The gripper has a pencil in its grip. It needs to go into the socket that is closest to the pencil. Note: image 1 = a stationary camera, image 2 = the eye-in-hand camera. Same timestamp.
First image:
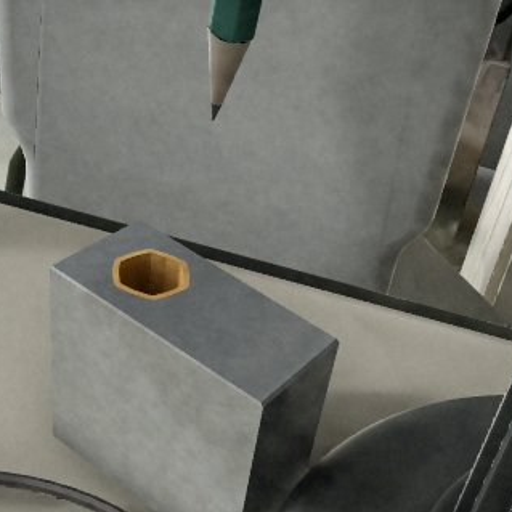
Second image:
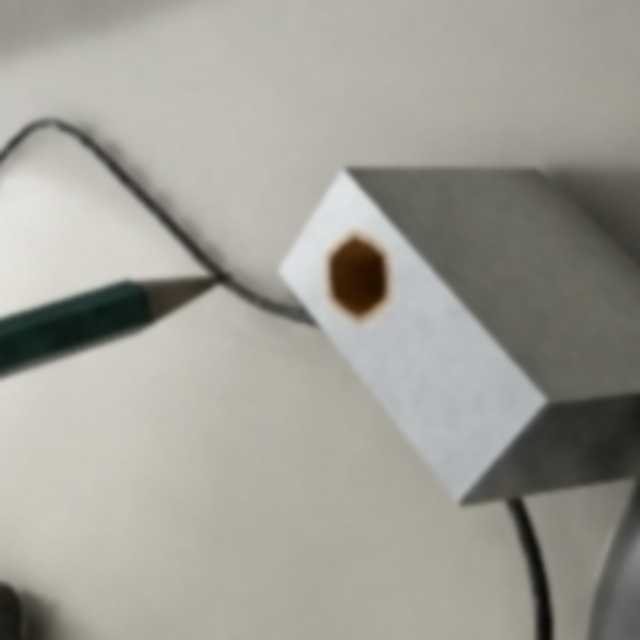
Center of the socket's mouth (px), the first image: x=151, y=273
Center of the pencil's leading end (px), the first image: x=213, y=120
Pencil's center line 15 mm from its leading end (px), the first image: x=227, y=45
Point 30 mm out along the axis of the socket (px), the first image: x=161, y=131
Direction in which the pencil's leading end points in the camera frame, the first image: [-0.29, 0.61, 0.74]
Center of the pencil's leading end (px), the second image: x=233, y=274
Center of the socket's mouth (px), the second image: x=357, y=276
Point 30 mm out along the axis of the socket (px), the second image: x=207, y=284
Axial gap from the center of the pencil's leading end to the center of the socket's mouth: 32.2 mm
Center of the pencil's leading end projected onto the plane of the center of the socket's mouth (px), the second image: x=398, y=266
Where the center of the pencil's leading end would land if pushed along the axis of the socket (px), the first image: x=196, y=270
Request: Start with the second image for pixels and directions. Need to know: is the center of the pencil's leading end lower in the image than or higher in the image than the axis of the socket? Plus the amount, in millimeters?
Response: 1.2 mm higher
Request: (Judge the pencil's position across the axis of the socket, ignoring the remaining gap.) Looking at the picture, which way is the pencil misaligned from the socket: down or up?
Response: Up
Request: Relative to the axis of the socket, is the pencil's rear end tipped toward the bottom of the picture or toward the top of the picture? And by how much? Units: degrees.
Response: 11° down
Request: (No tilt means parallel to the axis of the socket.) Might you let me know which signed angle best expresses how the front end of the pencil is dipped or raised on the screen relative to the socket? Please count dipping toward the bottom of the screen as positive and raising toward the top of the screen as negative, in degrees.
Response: -11°
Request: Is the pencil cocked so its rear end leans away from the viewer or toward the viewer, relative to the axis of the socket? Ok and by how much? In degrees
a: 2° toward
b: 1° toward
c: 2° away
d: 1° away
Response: a
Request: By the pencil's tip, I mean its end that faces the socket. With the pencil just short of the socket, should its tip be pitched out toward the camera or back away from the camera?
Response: Out toward the camera
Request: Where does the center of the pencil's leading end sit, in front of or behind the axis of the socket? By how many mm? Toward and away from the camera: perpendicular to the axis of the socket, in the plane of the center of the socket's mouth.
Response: 8.3 mm in front
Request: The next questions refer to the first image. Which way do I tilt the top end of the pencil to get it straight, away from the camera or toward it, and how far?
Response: Away from the camera, 11 degrees
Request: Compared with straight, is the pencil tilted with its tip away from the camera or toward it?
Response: It's tilted with its tip away from the camera.
